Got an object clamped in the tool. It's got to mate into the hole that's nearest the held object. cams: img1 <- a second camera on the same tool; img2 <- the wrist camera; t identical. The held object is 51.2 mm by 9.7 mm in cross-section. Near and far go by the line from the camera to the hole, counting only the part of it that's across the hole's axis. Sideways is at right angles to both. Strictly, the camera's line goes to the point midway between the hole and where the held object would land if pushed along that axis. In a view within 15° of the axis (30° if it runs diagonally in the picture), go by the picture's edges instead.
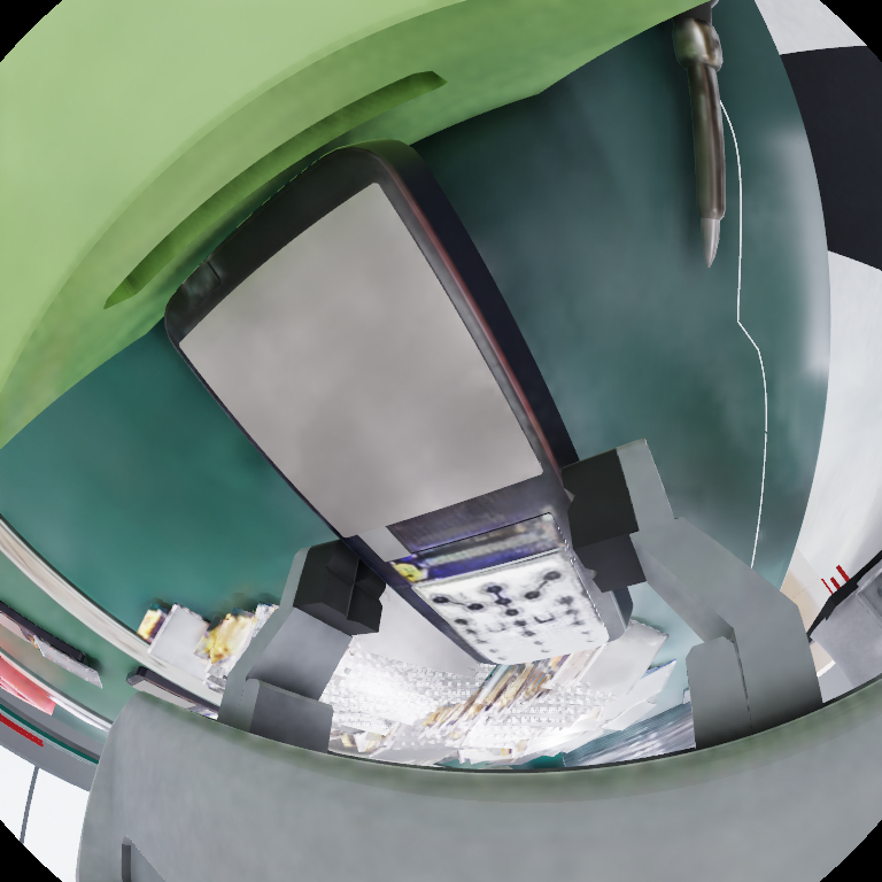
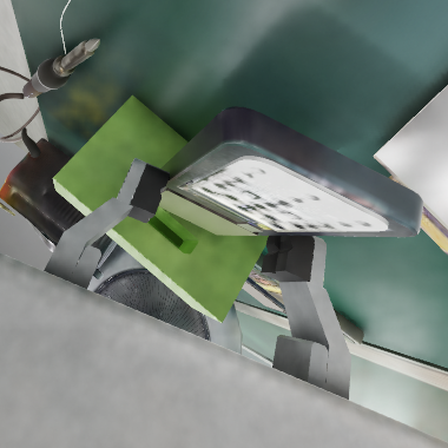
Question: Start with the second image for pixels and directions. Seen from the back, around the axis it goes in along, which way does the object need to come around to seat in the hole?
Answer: Clockwise
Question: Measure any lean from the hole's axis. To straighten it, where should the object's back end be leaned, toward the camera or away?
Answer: It should be leaned away from the camera.
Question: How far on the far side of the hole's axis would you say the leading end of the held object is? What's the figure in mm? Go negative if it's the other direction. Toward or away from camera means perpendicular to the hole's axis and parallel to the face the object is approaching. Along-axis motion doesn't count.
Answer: 14
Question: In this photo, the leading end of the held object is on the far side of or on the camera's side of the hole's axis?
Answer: far side
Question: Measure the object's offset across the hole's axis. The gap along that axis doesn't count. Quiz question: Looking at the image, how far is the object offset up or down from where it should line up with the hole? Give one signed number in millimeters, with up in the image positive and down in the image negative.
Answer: +1 mm
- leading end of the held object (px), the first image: (250, 221)
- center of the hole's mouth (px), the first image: (255, 177)
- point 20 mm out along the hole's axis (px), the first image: (339, 307)
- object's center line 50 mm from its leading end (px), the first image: (421, 463)
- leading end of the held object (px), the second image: (180, 209)
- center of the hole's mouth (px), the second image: (158, 218)
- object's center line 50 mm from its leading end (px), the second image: (209, 201)
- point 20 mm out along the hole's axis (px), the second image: (168, 215)
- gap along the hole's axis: 2 mm
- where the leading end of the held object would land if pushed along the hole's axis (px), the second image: (179, 209)
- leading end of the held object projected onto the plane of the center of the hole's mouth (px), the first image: (243, 210)
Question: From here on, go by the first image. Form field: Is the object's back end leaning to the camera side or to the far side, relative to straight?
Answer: The back end leans 4° to the camera side.
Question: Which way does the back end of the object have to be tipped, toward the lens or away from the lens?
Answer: Away from the lens
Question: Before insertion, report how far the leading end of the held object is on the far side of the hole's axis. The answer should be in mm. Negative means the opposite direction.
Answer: 13
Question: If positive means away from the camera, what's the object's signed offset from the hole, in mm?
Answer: +13 mm
